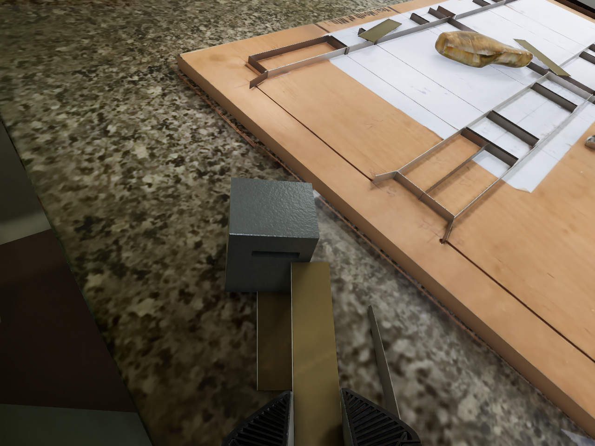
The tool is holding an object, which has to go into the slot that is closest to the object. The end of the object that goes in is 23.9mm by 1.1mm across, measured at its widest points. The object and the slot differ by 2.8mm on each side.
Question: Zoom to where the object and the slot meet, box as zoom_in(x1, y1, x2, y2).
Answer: zoom_in(180, 210, 390, 420)
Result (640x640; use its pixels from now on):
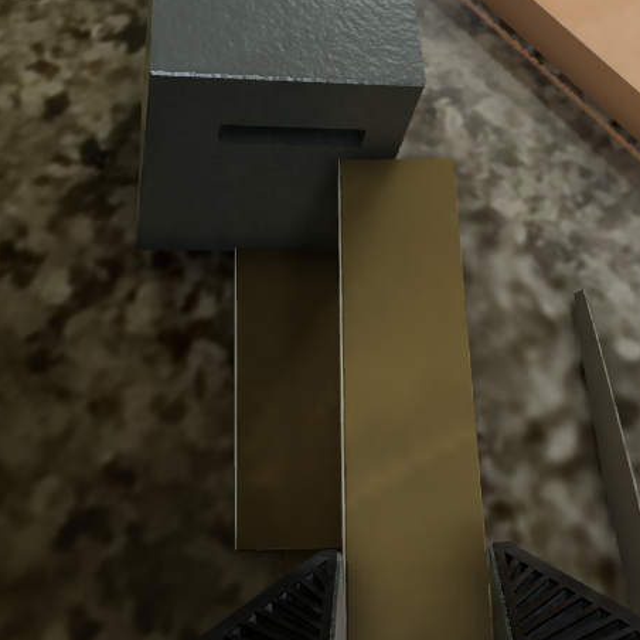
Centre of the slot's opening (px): (291, 136)
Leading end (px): (395, 160)
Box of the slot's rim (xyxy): [218, 124, 365, 147]
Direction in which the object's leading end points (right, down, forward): [-0.02, -0.79, 0.61]
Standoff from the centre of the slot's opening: 1.9 mm
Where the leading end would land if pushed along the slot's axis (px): (394, 152)
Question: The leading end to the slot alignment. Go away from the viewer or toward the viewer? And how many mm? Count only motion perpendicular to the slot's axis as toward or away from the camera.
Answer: 9.5 mm toward
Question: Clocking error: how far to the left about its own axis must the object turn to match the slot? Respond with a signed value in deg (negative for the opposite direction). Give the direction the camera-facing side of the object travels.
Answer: -11
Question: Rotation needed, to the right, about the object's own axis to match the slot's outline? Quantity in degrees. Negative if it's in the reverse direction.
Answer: 11
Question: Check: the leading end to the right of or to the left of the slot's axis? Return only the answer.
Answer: Right
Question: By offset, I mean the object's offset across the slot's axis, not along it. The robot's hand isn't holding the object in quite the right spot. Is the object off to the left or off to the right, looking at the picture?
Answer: It's off to the right.
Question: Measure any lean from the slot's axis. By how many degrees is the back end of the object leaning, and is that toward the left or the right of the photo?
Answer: 4°, toward the left.
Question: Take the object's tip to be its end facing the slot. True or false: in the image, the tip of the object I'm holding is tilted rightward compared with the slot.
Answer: True
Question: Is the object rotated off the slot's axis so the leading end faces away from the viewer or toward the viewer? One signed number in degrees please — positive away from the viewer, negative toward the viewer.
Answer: 0
